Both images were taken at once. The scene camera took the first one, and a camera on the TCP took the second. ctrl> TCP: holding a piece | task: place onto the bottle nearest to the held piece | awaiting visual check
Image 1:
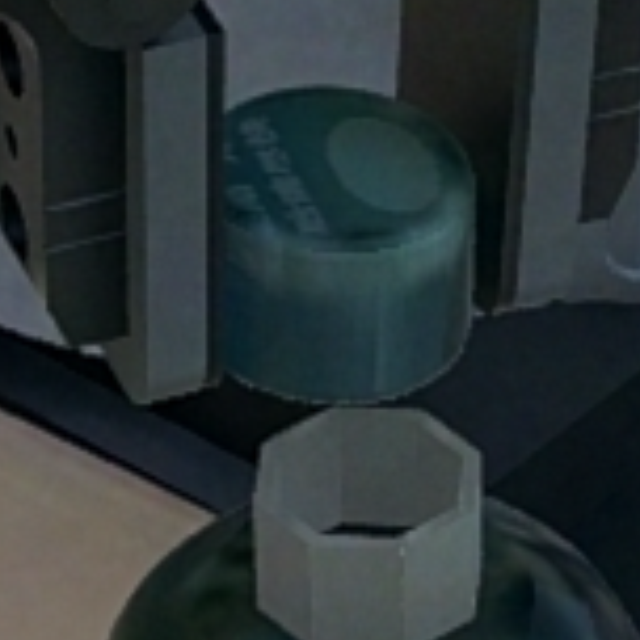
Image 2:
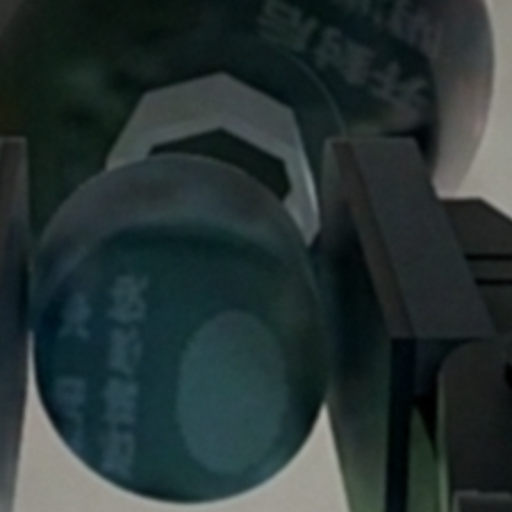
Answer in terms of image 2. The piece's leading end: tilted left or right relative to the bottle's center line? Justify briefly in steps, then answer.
Leading end at [173, 291]
10 mm back along its center line: [178, 343]
If it were straight, that would be at [171, 342]
The difference has a component of 7.1 px right
At about 12.91 px/mm, that's 7.1 / 12.91 = 0.5 mm
Its rear end leans asin(0.5 / 10) = 3° that way, so its leading end points left
So: left

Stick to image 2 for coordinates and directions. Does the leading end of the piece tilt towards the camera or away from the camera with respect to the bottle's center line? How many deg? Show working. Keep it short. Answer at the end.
Leading end at [173, 291]
10 mm back along its center line: [178, 343]
If it were straight, that would be at [171, 342]
The difference has a component of 0.7 px away from the camera
At about 11.82 px/mm, that's 0.7 / 11.82 = 0.1 mm
Its rear end leans asin(0.1 / 10) = 1° that way, so its leading end points towards the camera
So: 1 degree towards

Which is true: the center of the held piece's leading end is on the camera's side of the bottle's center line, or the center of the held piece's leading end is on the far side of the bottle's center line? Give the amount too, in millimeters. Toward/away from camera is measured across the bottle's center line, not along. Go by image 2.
0.0 mm

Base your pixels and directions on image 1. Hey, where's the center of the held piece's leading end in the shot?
[327, 319]

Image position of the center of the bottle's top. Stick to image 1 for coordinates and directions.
[366, 476]

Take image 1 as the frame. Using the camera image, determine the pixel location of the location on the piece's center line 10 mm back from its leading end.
[331, 220]

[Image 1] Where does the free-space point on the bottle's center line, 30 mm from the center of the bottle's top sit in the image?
[359, 188]

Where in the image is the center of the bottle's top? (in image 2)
[210, 214]

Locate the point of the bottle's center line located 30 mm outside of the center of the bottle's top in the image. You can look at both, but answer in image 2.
[211, 356]

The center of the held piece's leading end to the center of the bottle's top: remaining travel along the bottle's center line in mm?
17.7 mm

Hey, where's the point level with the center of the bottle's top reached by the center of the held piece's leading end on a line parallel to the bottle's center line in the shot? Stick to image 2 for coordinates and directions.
[176, 213]

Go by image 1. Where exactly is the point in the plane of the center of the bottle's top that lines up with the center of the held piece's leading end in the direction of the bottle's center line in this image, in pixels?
[333, 486]
